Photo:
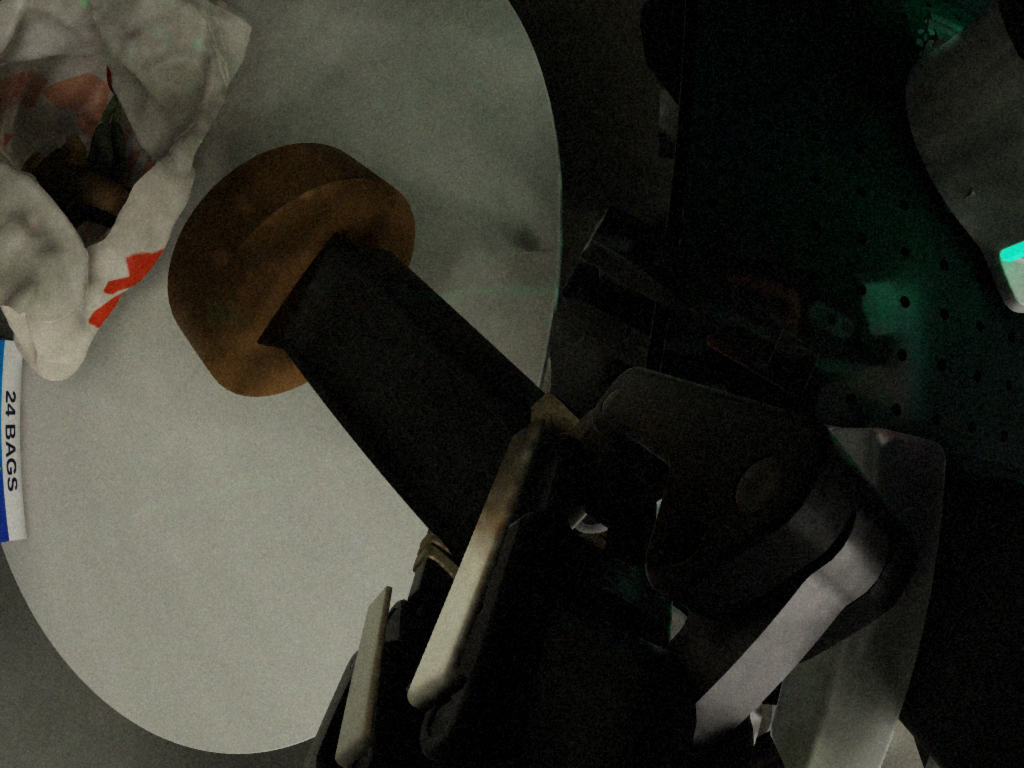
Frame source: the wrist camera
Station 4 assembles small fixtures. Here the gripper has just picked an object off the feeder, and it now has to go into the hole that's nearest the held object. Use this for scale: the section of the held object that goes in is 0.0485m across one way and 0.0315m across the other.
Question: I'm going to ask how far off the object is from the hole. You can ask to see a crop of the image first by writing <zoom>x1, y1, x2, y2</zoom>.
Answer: <zoom>170, 140, 600, 570</zoom>
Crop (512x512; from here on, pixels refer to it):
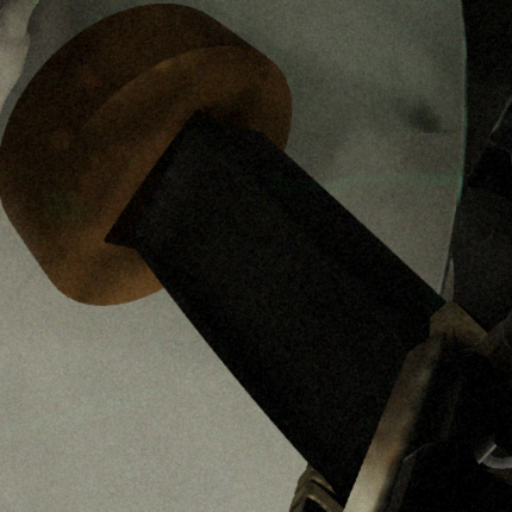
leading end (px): (191, 181)
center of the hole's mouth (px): (177, 188)
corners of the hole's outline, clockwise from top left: (197, 108), (249, 141), (164, 254), (102, 242)
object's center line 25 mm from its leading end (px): (232, 226)
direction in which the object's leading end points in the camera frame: [-0.69, -0.65, 0.31]
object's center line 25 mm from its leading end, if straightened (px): (238, 226)
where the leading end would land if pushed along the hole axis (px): (187, 177)
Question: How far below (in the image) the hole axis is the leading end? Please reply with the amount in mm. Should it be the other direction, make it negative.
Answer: -4.8
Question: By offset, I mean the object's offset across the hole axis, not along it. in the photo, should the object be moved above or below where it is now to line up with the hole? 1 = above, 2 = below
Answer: 2
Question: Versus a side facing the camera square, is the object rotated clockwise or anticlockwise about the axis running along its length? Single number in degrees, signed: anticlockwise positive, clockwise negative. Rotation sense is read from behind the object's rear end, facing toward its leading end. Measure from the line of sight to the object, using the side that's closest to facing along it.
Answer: 29
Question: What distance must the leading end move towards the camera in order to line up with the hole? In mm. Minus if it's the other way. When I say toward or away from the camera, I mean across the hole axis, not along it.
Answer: 0.1
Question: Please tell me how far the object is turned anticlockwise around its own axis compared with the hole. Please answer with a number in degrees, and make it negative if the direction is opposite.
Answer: 15
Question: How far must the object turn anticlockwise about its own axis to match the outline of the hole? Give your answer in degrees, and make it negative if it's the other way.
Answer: -15
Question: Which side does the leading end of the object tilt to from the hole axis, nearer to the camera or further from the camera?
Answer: further
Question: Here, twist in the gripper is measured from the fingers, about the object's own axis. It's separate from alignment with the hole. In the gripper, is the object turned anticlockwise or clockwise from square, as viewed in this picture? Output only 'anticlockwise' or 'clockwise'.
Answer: anticlockwise
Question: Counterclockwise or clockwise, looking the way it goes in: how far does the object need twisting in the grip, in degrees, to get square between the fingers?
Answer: clockwise, 4 degrees
